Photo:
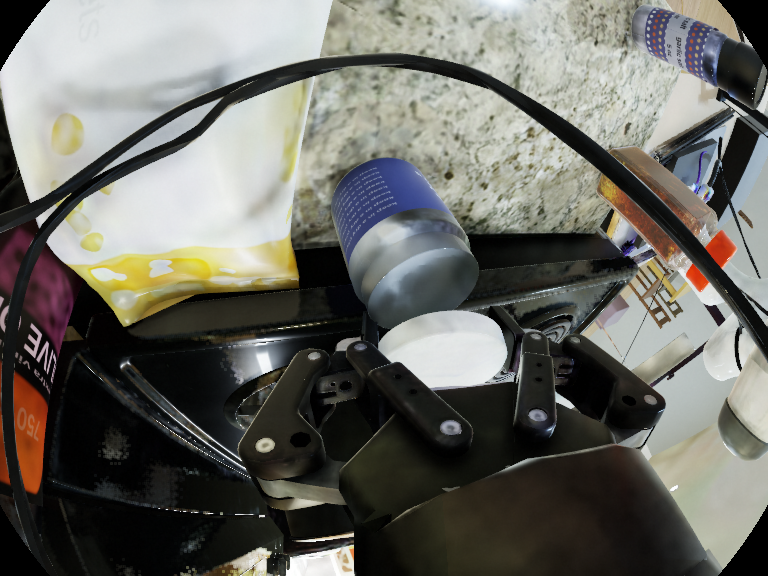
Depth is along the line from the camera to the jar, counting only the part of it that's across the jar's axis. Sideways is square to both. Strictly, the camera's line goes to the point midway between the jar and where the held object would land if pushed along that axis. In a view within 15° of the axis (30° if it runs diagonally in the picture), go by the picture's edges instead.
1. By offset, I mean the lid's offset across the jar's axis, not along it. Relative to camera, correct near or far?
Near
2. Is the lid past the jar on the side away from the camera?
Yes
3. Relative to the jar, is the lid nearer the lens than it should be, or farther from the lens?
Farther
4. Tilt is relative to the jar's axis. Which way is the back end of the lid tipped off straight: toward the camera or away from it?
The back end is tipped toward the camera.
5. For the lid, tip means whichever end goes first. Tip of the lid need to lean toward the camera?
Yes
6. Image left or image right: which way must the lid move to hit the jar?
Image right
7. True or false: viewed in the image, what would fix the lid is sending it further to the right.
True
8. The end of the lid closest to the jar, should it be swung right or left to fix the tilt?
It should be swung left.
